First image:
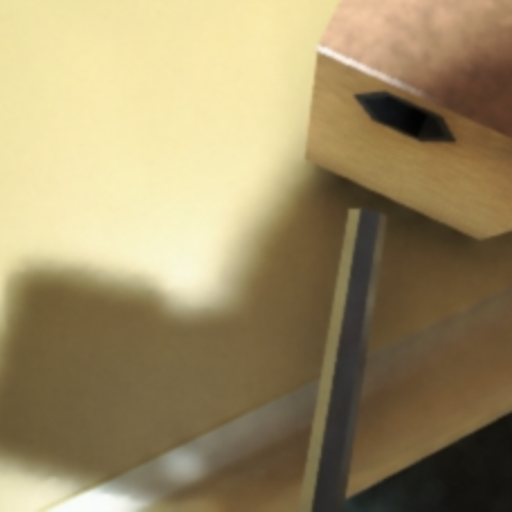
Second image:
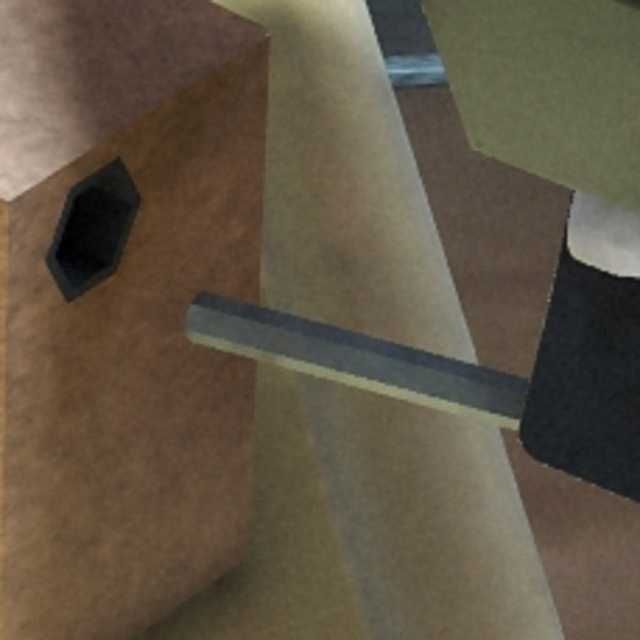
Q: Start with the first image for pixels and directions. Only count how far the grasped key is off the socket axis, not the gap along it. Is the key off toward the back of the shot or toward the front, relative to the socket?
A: Toward the back
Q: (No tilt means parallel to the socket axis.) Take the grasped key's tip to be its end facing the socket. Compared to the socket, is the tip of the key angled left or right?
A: Left.
